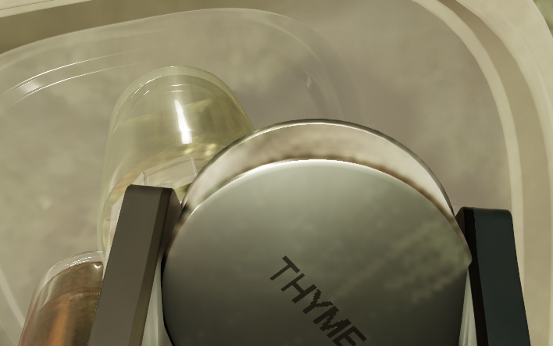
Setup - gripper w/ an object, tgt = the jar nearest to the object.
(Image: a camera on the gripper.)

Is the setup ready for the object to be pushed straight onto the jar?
Not yet. Tilt the object's back end 14° right and 5° away from the camera, pivoting on its leading end. Shift the object 18.4 mm left and 7.7 mm away from the camera. Then guide it straight on.

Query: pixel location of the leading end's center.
(315, 252)

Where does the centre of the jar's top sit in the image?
(206, 264)

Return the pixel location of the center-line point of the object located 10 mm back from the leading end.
(316, 287)

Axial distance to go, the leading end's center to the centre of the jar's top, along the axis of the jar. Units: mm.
20.7 mm

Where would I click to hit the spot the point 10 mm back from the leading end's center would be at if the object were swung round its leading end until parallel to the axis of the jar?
(333, 287)
